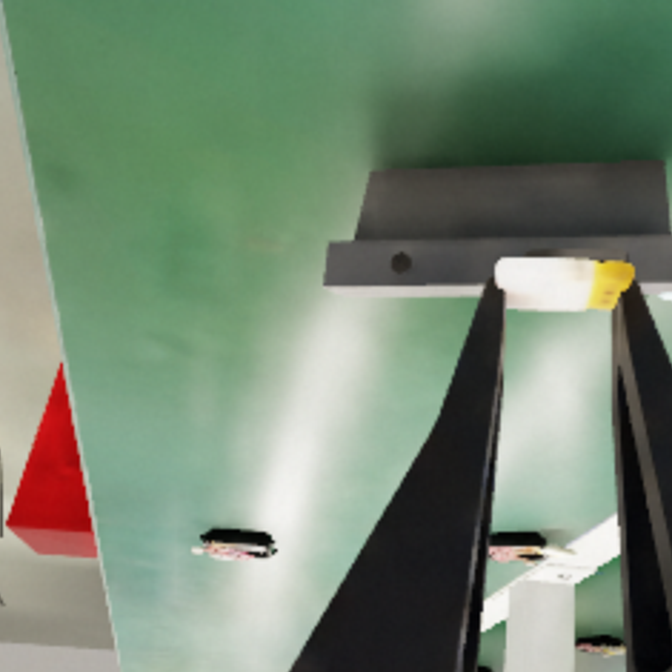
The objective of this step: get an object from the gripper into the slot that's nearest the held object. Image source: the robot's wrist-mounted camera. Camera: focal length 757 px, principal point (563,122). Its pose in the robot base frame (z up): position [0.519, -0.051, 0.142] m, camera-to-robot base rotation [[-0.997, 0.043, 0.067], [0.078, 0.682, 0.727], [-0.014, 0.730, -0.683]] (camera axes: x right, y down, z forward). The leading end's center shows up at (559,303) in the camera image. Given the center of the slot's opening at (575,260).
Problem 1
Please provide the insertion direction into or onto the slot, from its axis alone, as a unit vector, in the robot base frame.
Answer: [0.00, 0.93, -0.38]

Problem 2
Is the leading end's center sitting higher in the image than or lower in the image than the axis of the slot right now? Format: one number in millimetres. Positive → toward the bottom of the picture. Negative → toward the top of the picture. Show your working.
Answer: Leading end at (559,303), slot at (575,260)
Gap along the axis ≈ 31.5 mm
Pushed straight in, it lands at (570,321)
Its miss has a component of 61.4 px toward the bottom of the picture
Scale that way ≈ 4.28 px/mm
Offset = 61.4 / 4.28 = 14.3 mm
Final answer: +14.3

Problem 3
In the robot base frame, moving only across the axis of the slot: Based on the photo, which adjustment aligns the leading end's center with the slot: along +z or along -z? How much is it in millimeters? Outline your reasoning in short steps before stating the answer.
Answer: Move right ≈ 1.3 mm, along [-1.00, 0.01, 0.02]
Move toward the bottom of the picture ≈ -14.4 mm, along [0.02, 0.38, 0.93]
z: 1.3 × 0.02 + -14.4 × 0.93 = -13.4 mm
Final answer: -z, 13.4 mm

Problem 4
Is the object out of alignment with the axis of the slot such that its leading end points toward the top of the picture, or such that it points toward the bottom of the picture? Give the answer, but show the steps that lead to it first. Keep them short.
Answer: Leading end at (559,303)
20 mm back along its center line: (565,269)
If it were straight, that would be at (549,287)
The difference has a component of 17.7 px toward the top of the picture
At about 5.89 px/mm, that's 17.7 / 5.89 = 3.0 mm
Its back end leans asin(3.0 / 20) = 9° that way, so its leading end points toward the bottom of the picture
Final answer: Down

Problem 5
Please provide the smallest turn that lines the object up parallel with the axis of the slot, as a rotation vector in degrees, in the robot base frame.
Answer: [-9, 3, 7]

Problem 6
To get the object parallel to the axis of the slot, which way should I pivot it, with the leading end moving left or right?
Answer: Right

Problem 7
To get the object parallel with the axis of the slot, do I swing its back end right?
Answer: No

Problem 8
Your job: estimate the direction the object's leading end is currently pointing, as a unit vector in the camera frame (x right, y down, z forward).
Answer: [-0.05, 0.49, 0.87]

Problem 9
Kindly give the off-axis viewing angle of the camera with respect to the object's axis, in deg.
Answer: 17°

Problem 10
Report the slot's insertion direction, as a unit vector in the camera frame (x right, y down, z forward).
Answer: [0.08, 0.36, 0.93]

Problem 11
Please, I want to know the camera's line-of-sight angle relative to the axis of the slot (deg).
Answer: 11°

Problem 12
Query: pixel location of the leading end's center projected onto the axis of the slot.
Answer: (566,230)
